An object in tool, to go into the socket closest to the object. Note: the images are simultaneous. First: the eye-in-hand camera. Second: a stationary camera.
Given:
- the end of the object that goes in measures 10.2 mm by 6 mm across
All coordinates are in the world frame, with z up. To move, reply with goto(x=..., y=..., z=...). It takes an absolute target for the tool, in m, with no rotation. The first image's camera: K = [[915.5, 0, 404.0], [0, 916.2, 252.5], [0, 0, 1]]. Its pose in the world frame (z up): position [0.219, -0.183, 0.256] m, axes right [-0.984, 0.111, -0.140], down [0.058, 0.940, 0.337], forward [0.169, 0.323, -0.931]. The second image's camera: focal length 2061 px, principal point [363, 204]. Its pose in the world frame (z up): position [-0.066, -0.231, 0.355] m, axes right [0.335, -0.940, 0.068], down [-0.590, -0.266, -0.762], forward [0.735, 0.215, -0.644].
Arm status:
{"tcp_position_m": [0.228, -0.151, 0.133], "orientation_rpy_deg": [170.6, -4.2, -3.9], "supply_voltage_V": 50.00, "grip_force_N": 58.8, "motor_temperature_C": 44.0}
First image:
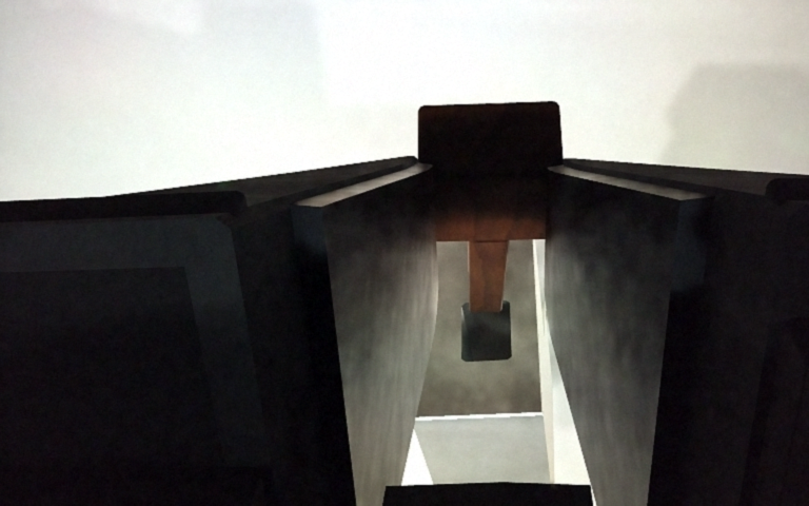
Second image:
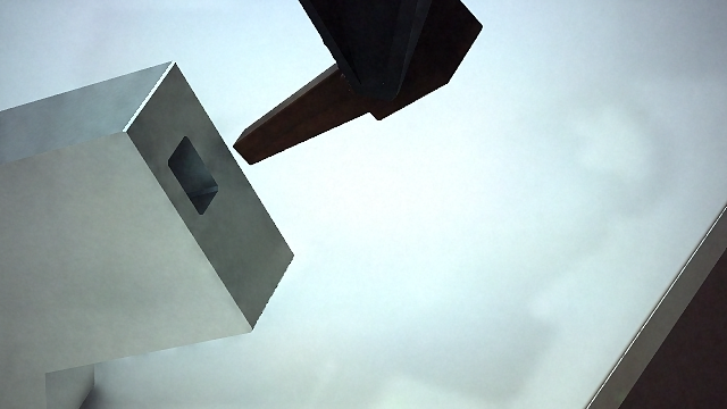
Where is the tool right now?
[0.228, -0.151, 0.133]

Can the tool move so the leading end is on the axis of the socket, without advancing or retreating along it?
goto(x=0.229, y=-0.153, z=0.130)

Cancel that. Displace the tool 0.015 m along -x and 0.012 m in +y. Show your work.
Now at [0.228, -0.151, 0.133]
Move by [-0.015, 0.012, 0.000]
x: 0.228 - 0.015 = 0.213
y: -0.151 + 0.012 = -0.139
z: 0.133 + 0.000 = 0.133
So: goto(x=0.213, y=-0.139, z=0.133)
